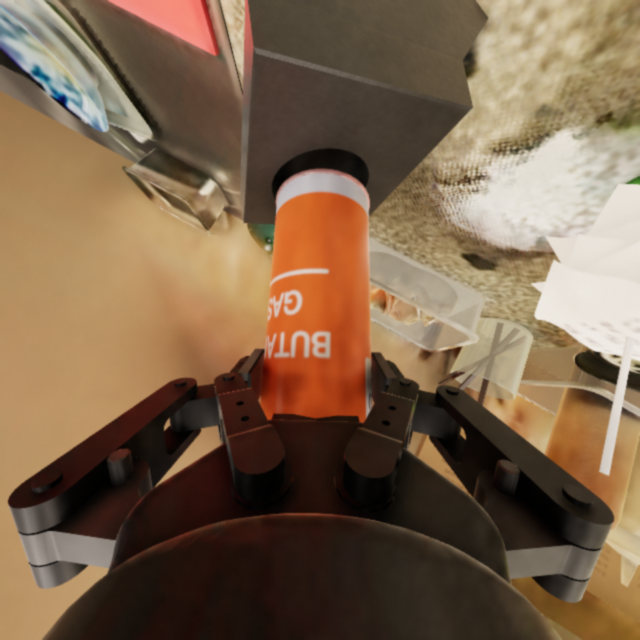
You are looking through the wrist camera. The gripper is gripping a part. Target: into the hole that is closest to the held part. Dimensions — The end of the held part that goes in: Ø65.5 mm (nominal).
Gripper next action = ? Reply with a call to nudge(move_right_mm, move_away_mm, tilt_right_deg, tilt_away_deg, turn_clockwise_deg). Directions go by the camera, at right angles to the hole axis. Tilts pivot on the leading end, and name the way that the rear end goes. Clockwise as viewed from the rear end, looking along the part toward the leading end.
nudge(0.3, -5.1, 9, 9, 0)

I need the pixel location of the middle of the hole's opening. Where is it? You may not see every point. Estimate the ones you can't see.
(320, 187)

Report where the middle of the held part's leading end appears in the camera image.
(322, 205)

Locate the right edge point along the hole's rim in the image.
(368, 178)

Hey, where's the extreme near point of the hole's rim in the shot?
(315, 149)

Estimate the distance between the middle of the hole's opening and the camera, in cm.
19.3 cm

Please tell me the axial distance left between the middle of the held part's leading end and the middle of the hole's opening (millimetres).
10.7

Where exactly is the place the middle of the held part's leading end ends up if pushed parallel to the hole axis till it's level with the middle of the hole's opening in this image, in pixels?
(320, 192)

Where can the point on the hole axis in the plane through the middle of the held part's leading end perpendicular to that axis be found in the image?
(322, 201)
